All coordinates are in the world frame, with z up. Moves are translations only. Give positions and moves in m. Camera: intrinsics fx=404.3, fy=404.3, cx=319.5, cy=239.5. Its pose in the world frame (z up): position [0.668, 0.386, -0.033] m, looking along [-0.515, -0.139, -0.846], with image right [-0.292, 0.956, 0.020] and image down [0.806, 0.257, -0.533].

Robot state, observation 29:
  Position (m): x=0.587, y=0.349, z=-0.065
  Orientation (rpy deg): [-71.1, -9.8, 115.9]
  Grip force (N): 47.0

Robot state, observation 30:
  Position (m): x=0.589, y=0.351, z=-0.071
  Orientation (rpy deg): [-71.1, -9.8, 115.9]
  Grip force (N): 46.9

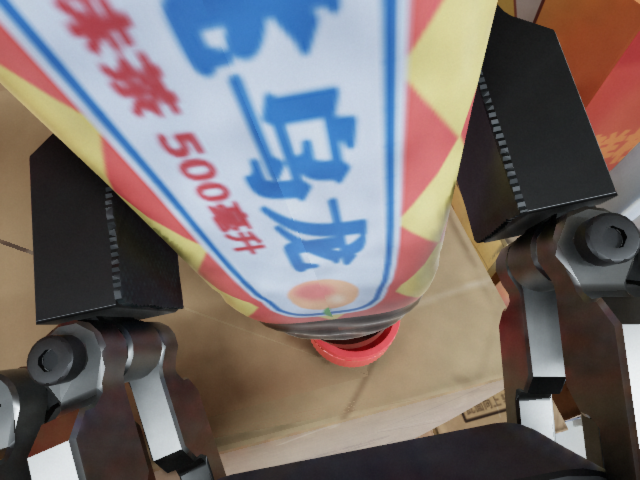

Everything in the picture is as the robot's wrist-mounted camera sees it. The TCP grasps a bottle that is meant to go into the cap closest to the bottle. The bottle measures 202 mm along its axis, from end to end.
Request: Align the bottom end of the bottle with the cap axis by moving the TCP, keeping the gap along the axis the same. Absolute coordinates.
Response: x=0.588, y=0.353, z=-0.071

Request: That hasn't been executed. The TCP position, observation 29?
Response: x=0.587, y=0.349, z=-0.065

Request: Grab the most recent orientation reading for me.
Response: [-71.1, -9.8, 115.9]
